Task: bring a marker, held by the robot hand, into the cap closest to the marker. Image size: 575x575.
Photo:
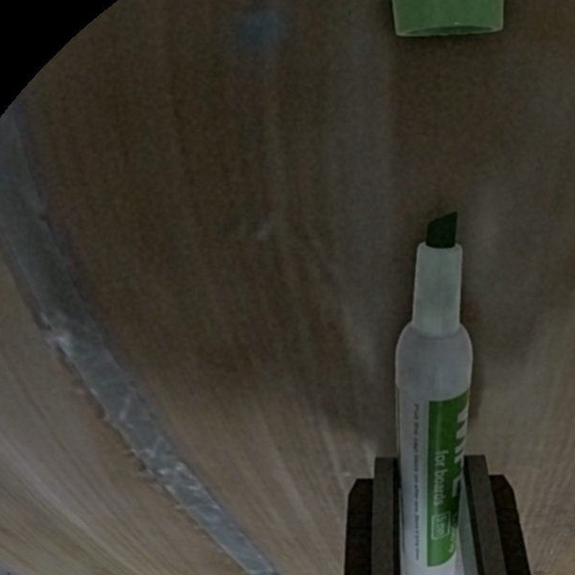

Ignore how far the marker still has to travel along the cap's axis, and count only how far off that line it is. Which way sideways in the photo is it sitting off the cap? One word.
left
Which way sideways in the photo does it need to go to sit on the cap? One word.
right
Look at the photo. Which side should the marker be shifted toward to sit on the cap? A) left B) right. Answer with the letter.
B
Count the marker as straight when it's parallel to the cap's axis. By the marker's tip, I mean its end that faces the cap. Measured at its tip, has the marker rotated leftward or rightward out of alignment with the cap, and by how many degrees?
Rightward, 8°
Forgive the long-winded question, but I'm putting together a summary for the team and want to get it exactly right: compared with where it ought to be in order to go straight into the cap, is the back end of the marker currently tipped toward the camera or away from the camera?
Toward
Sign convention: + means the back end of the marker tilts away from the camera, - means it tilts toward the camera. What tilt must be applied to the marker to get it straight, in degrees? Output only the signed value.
+8
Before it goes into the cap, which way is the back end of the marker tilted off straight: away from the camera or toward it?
The back end is tilted 8° toward the camera.
